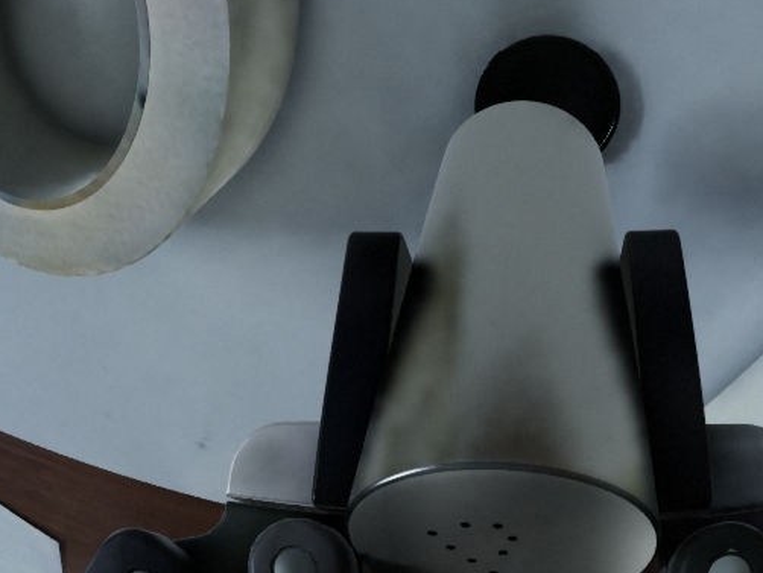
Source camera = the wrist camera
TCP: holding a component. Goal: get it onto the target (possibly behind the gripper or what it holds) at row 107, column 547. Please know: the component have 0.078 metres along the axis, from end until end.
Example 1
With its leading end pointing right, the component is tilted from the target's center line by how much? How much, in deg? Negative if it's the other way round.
1
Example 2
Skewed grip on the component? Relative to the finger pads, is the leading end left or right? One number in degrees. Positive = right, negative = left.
1
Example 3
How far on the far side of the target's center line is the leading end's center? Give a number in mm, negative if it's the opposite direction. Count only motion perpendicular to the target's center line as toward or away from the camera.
7.2
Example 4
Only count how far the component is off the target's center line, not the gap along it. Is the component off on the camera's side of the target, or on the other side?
the other side
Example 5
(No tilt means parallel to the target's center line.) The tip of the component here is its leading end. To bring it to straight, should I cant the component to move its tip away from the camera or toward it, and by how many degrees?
Tip away from the camera, 7°
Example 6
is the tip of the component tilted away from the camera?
no
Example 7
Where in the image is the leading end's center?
(522, 176)
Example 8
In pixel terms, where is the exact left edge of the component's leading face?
(442, 177)
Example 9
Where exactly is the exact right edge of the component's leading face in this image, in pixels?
(604, 175)
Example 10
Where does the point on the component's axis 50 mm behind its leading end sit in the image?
(512, 363)
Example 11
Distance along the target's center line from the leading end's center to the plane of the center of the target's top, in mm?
22.5 mm
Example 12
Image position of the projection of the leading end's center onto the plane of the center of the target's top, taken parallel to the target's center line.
(524, 138)
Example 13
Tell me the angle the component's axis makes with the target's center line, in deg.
7°
